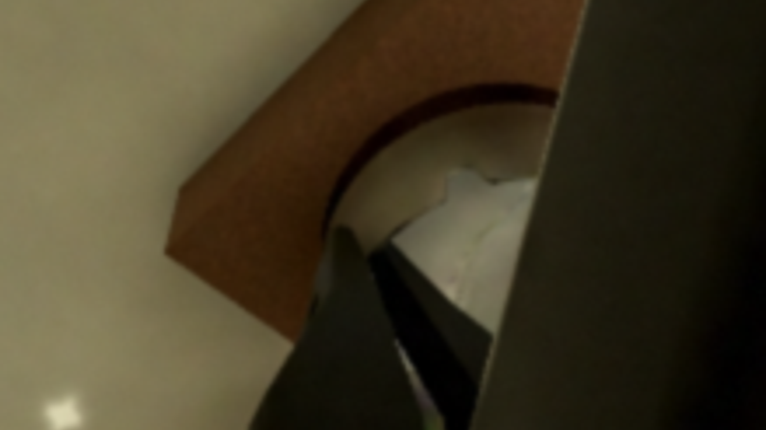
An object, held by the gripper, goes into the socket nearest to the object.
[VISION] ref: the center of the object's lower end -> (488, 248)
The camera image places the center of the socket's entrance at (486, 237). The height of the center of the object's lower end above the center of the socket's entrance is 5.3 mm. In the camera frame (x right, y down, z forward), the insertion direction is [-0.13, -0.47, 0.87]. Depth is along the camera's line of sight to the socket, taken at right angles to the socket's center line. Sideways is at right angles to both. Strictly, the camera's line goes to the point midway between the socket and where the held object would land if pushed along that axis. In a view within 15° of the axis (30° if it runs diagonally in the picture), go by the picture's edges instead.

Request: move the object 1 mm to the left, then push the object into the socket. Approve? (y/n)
No. That move goes the wrong way. Swing the object's tail end 5 degrees toward the viewer, pivoting on its leading end. Move the object 1 mm to the right. Then slide it straight in.
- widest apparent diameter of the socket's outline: 330 px
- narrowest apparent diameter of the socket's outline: 274 px
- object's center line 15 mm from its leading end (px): (503, 287)
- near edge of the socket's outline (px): (427, 98)
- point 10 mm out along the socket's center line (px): (495, 258)
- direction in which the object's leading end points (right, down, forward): [-0.14, -0.55, 0.83]
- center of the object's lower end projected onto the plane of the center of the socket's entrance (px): (483, 237)
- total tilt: 5 degrees
